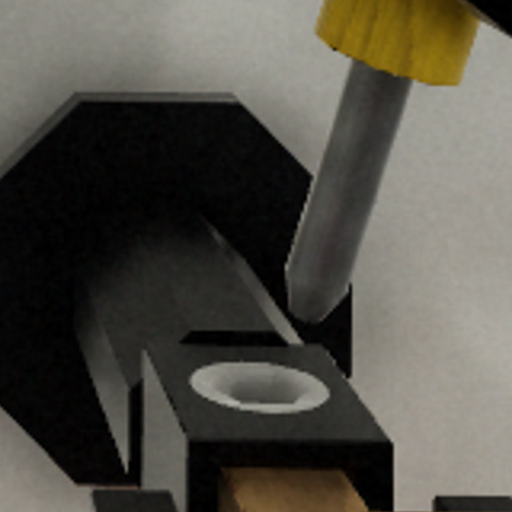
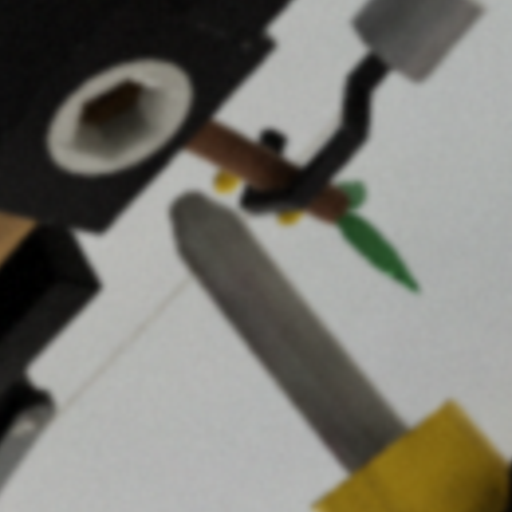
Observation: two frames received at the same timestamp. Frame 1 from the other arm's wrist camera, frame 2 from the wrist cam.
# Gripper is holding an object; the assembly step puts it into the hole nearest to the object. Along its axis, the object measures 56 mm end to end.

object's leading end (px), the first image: (304, 317)
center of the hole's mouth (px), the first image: (259, 386)
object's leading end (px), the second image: (181, 199)
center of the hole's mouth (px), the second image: (121, 119)
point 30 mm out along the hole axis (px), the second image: (292, 388)
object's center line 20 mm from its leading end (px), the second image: (320, 378)
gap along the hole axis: 7.6 mm
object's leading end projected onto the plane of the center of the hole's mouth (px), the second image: (143, 139)
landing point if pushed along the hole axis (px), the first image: (303, 391)

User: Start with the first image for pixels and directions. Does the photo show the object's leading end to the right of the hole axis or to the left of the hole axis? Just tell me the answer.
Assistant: right

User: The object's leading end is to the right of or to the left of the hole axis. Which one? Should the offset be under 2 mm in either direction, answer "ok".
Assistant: right

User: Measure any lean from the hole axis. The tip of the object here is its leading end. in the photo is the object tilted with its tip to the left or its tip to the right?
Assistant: left

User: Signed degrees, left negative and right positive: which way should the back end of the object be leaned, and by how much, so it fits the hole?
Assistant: -16°

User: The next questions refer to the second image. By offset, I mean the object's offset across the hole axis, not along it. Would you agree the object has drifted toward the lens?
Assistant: No

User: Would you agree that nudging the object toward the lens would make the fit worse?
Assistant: No

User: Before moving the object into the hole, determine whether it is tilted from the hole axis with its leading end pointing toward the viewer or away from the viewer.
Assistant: toward

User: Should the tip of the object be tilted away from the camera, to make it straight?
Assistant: Yes
